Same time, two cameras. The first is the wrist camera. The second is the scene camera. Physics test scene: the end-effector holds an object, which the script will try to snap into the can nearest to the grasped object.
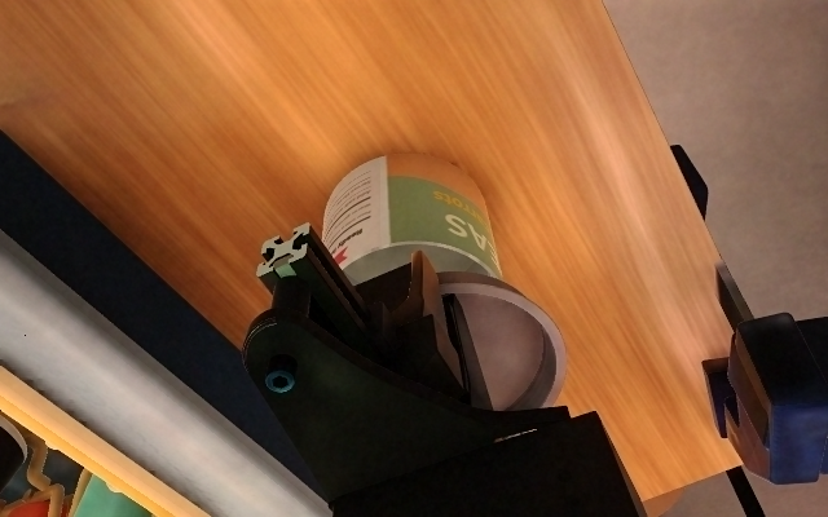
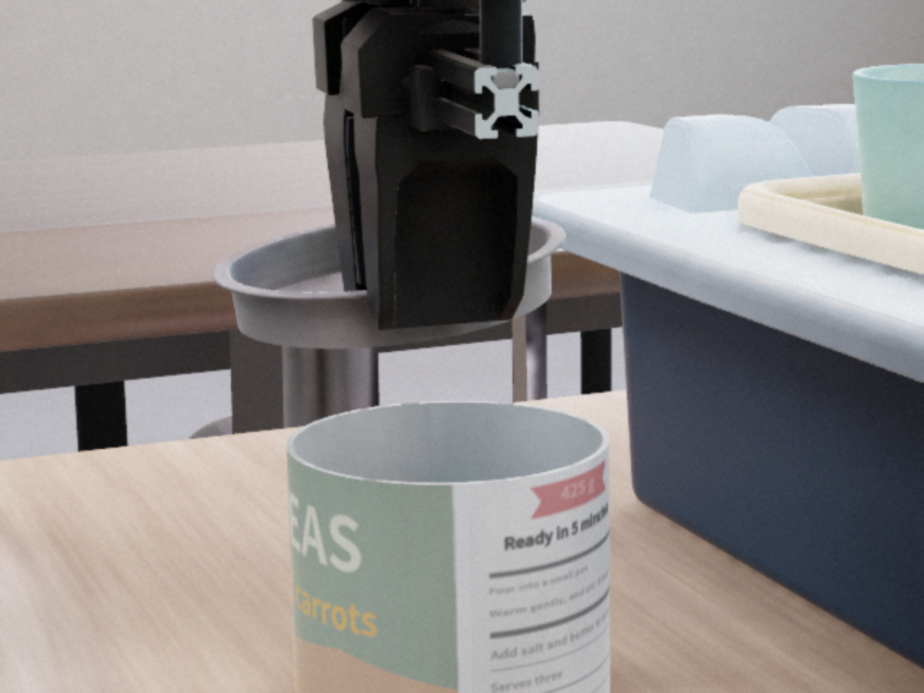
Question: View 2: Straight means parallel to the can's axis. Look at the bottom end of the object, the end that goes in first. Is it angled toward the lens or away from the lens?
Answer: away
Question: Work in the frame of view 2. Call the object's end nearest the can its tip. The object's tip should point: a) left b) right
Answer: a
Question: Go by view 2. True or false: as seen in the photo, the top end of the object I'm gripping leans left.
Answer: True
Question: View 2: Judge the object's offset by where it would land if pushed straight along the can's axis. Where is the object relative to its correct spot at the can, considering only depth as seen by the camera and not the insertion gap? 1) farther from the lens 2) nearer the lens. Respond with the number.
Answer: 2
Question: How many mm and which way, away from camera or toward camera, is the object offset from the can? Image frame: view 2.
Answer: 9 mm toward the camera.
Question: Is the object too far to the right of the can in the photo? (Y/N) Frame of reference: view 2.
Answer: N
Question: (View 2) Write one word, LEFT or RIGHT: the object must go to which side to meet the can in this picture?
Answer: RIGHT
